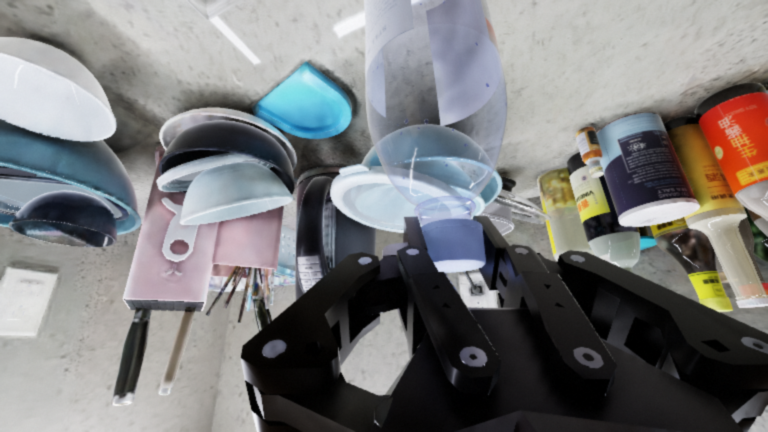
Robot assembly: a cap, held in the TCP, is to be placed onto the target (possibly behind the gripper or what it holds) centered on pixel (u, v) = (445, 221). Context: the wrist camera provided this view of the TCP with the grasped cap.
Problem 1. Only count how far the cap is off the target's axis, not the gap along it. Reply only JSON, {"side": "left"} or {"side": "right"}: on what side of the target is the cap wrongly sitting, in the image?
{"side": "right"}
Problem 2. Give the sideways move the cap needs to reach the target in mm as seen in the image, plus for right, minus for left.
-2 mm
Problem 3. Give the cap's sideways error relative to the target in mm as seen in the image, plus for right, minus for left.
+2 mm
